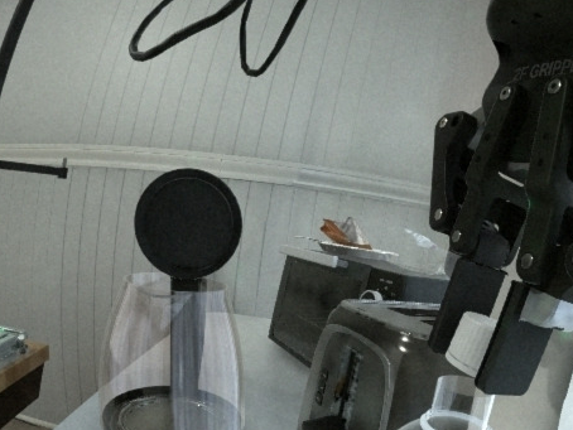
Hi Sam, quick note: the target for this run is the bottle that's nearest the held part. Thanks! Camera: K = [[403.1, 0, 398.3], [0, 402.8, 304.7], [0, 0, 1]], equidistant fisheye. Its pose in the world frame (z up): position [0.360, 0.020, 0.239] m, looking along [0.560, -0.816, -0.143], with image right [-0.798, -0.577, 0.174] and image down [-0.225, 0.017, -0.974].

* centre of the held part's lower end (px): x=478, y=368
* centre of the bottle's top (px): x=467, y=385
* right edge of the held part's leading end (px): x=511, y=382
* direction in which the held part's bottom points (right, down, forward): [-0.36, 0.92, 0.17]
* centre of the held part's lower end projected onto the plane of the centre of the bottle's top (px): x=475, y=383
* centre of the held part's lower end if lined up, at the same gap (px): x=470, y=370
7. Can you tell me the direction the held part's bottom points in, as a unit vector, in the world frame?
[0.17, 0.08, -0.98]
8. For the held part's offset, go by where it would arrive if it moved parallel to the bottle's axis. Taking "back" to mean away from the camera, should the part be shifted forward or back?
forward
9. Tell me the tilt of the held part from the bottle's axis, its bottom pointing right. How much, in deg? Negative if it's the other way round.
-11
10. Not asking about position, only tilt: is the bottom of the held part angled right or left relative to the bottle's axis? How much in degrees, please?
11 degrees left
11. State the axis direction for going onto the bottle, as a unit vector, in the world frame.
[0.00, 0.00, -1.00]
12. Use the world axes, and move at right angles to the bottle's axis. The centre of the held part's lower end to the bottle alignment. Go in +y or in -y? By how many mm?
5.3 mm +y
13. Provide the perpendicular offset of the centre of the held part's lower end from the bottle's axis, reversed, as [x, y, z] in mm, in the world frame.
[1.0, 5.3, 0.0]
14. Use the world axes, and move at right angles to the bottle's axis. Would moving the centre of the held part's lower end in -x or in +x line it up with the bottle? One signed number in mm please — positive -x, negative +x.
-1.0
